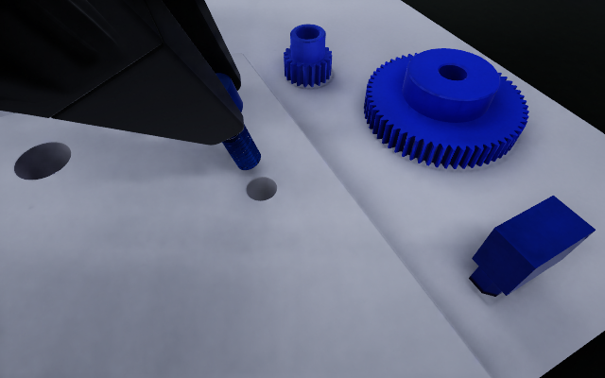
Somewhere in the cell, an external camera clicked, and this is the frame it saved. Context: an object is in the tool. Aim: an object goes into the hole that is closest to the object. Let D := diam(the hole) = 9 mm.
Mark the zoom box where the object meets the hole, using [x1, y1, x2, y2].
[190, 130, 290, 230]
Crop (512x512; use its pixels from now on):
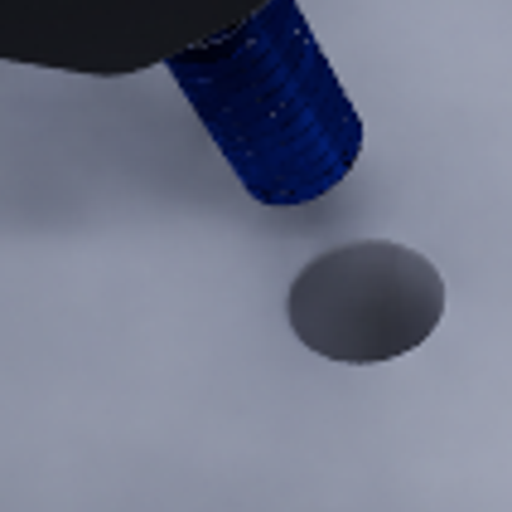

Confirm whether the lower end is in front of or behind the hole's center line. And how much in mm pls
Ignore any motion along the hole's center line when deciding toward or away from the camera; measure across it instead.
Behind, 8 mm

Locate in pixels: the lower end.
[302, 152]

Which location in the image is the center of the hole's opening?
[366, 298]

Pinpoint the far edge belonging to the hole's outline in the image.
[356, 240]

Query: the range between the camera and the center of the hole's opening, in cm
11.3 cm

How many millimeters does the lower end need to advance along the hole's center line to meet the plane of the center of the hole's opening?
4 mm

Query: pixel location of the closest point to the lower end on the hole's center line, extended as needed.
[358, 248]

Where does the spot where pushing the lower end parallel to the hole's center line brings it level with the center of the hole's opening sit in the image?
[310, 202]
